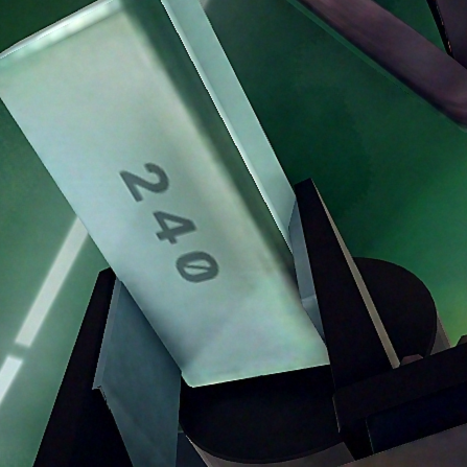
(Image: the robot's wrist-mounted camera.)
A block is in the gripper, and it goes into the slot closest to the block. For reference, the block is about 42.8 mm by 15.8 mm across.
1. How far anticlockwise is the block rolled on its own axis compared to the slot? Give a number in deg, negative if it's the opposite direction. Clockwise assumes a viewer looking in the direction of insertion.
-16
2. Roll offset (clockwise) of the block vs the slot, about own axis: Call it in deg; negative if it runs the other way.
16
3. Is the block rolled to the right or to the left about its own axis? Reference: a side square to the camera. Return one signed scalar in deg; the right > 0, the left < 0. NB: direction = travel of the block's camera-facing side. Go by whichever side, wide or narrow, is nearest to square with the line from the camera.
-32
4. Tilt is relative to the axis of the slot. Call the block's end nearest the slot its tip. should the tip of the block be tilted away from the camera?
yes
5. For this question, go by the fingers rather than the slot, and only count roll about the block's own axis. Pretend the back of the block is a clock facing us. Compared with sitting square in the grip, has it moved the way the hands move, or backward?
It has moved the way the hands move, 15°.
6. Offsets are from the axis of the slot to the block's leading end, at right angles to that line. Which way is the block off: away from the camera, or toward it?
toward
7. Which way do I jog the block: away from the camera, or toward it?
away
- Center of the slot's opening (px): (296, 344)
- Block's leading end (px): (271, 355)
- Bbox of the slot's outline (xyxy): [220, 296, 383, 394]
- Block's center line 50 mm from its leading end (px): (173, 184)
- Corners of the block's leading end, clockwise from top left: (206, 348), (358, 317), (350, 364), (188, 391)
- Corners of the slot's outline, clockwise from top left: (221, 352), (370, 296), (383, 335), (220, 394)
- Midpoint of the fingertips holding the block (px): (230, 276)
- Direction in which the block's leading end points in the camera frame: [0.45, 0.81, 0.38]
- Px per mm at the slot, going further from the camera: 2.4
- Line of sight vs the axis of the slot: 53 degrees
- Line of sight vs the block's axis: 56 degrees
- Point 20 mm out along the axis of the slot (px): (264, 286)
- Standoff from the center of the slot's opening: 8 mm
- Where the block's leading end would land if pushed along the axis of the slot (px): (284, 378)
